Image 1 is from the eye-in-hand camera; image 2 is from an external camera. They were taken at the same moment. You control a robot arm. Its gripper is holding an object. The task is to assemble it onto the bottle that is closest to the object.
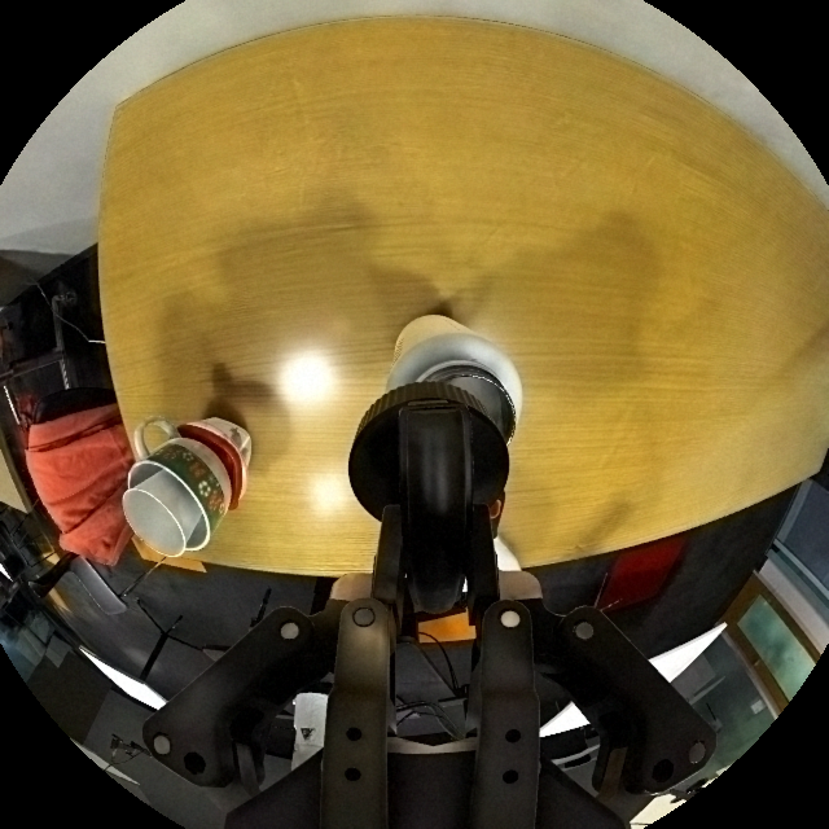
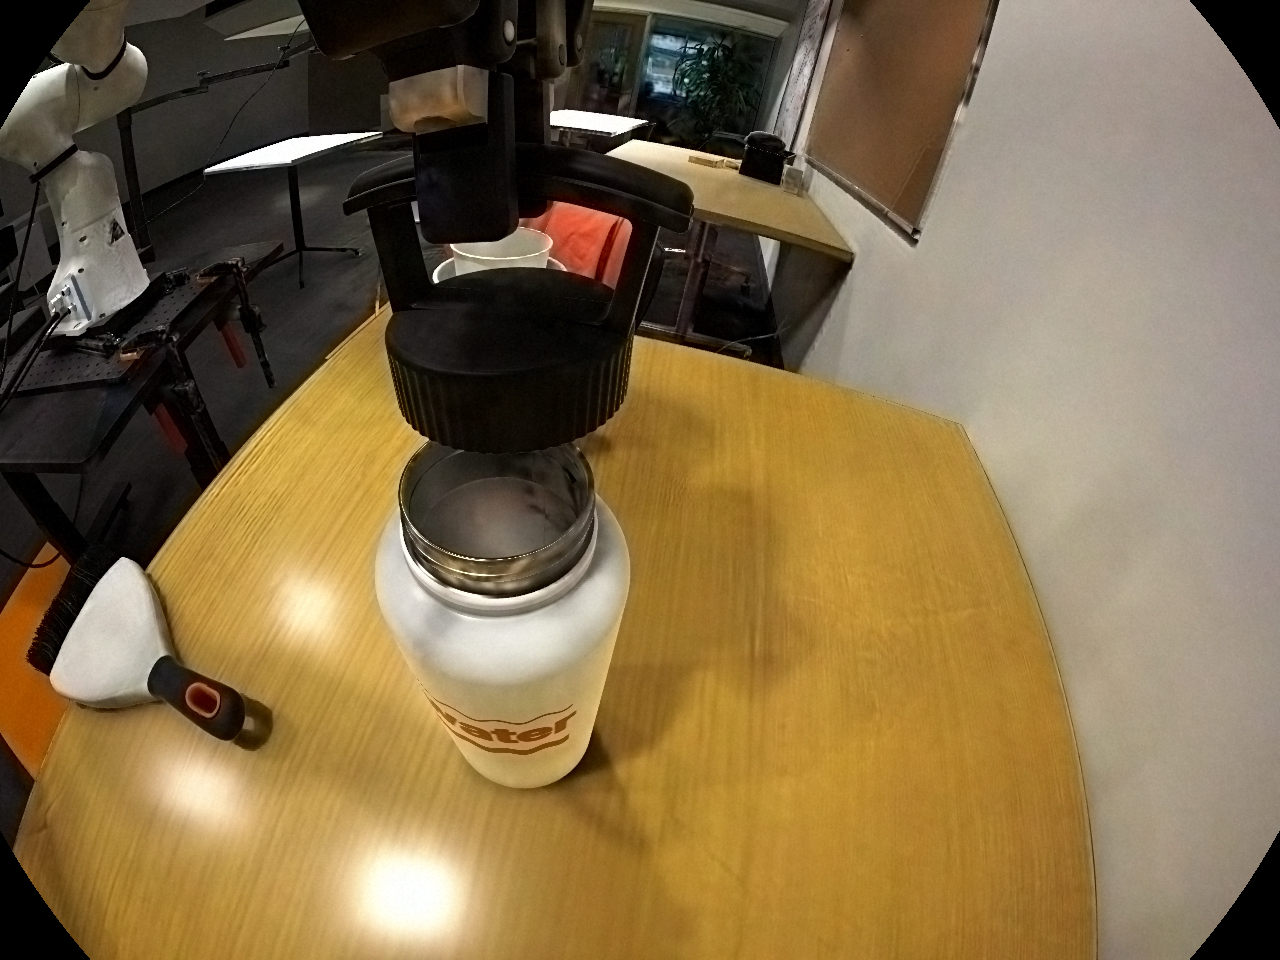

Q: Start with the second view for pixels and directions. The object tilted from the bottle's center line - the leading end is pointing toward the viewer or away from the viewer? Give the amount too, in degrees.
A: toward, 1.3 deg
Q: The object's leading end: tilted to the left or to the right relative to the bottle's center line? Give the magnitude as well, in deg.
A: right, 2.6 deg
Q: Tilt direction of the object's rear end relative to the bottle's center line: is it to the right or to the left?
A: left
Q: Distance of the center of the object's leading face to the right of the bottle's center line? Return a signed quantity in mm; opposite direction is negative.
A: 6.0
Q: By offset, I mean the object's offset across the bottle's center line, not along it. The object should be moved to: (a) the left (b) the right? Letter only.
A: a
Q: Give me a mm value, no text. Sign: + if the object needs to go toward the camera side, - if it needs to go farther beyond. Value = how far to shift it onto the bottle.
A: 20.1
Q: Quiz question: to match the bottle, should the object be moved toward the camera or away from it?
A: Toward it
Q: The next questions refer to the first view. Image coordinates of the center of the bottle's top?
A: (464, 426)
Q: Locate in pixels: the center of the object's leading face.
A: (427, 449)
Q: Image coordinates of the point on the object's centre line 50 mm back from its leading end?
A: (434, 521)
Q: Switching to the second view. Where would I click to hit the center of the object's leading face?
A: (512, 380)
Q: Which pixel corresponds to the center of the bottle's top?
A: (495, 479)
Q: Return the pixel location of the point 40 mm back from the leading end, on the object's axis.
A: (507, 250)
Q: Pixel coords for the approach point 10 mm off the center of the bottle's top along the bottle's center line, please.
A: (493, 454)
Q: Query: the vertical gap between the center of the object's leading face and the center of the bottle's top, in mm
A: 20.7 mm
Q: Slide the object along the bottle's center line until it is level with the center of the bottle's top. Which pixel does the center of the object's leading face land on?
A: (512, 433)
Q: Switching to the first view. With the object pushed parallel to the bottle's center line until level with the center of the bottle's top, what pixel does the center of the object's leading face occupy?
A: (424, 431)
